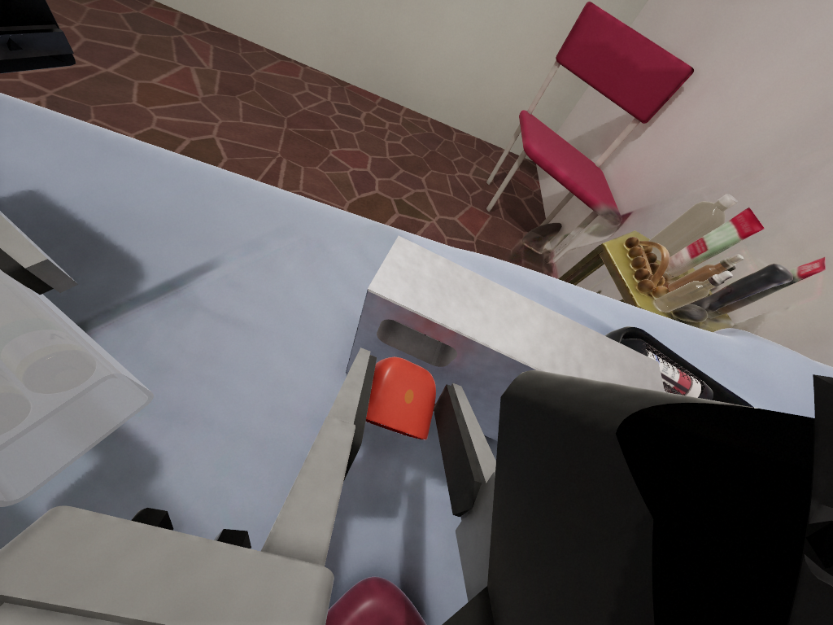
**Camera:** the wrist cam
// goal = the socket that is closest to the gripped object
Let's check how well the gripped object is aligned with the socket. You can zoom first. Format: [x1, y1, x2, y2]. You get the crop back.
[340, 290, 510, 460]
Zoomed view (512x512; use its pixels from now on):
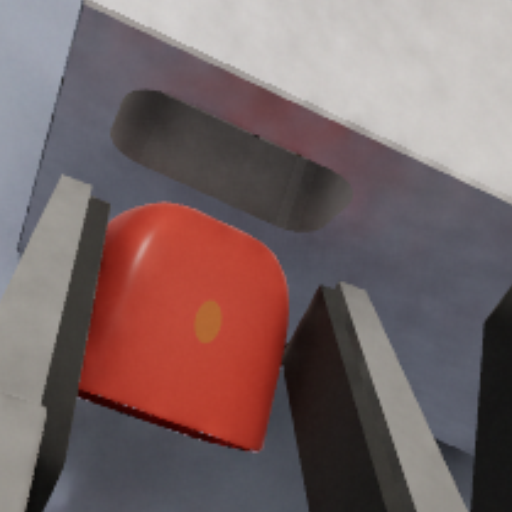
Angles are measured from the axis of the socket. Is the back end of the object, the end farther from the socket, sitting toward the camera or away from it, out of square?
Away from it
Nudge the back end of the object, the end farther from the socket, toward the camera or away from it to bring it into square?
Toward the camera
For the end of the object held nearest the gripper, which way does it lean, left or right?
right
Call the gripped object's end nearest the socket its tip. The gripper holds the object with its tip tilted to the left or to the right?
The tip is tilted to the left.
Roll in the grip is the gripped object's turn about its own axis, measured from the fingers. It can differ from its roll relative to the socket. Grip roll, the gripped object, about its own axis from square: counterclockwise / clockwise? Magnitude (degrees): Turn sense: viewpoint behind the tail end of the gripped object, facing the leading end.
14° clockwise
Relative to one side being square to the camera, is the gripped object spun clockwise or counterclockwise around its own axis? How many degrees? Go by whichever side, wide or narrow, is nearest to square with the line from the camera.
27° clockwise
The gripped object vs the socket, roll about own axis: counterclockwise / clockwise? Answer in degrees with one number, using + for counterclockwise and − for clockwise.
-18
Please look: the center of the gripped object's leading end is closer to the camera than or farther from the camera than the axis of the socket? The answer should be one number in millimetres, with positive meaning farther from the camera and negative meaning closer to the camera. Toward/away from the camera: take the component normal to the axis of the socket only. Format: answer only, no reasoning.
+4.4
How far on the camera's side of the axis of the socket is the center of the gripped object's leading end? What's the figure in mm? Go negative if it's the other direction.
-4.4
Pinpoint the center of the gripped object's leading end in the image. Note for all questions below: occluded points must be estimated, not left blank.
[206, 224]
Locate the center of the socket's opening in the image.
[227, 165]
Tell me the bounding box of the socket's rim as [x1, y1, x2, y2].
[103, 77, 368, 240]
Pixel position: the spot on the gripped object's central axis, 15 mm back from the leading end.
[173, 333]
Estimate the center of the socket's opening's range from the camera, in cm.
11.6 cm
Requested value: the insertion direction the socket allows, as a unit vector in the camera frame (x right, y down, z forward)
[0.31, -0.76, 0.57]
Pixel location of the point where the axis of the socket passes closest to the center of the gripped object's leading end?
[210, 210]
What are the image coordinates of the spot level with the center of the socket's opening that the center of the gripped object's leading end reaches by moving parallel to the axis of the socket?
[223, 180]
